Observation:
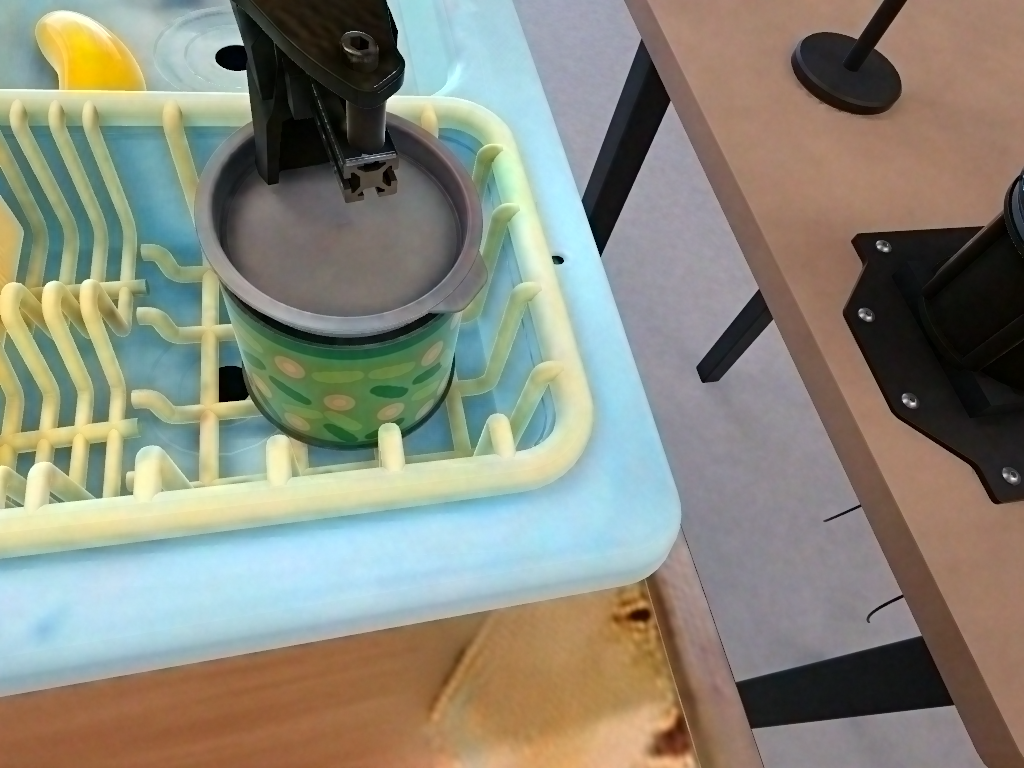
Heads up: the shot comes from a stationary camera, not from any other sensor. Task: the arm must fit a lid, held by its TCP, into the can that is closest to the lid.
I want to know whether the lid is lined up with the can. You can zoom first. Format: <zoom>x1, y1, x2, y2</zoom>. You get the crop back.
<zoom>60, 0, 510, 450</zoom>
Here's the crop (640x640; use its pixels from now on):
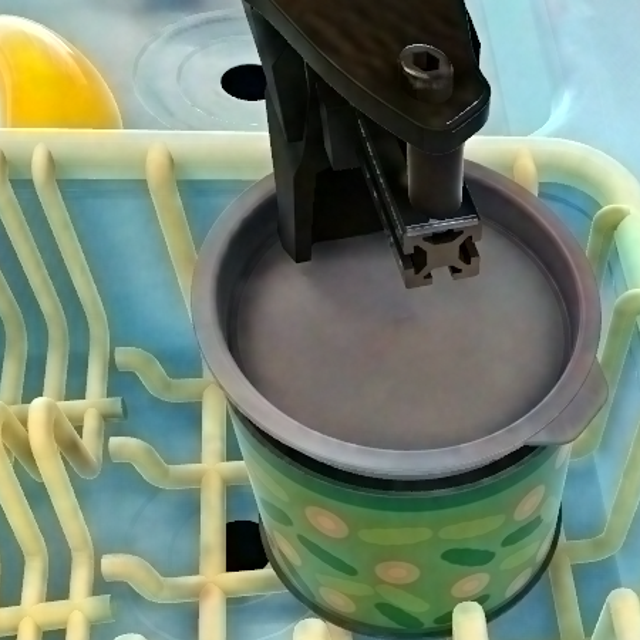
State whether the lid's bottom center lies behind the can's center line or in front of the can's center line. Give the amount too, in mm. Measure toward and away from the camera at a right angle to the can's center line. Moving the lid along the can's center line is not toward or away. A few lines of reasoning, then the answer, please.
Bottom at (406, 332), can at (408, 347)
Gap along the axis ≈ 4.4 mm
Pushed straight in, it lands at (406, 348)
Its miss has a component of 1.5 px toward the viewer
Scale that way ≈ 4.35 px/mm
Offset = 1.5 / 4.35 = 0.3 mm
Answer: In front, 0.3 mm
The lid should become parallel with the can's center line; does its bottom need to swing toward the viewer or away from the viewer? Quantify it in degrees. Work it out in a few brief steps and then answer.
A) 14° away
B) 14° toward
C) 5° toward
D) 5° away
Bottom at (406, 332)
10 mm back along its center line: (404, 295)
If it were straight, that would be at (404, 290)
The difference has a component of 4.1 px toward the viewer
At about 4.53 px/mm, that's 4.1 / 4.53 = 0.9 mm
Its top leans asin(0.9 / 10) = 5° that way, so its bottom points away from the viewer
Answer: C
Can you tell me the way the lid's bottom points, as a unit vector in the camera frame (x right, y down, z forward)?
[-0.20, 0.41, 0.89]
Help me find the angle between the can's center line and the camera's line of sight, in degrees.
41°
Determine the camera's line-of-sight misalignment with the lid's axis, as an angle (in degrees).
36°
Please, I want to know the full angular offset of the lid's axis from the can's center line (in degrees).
5°
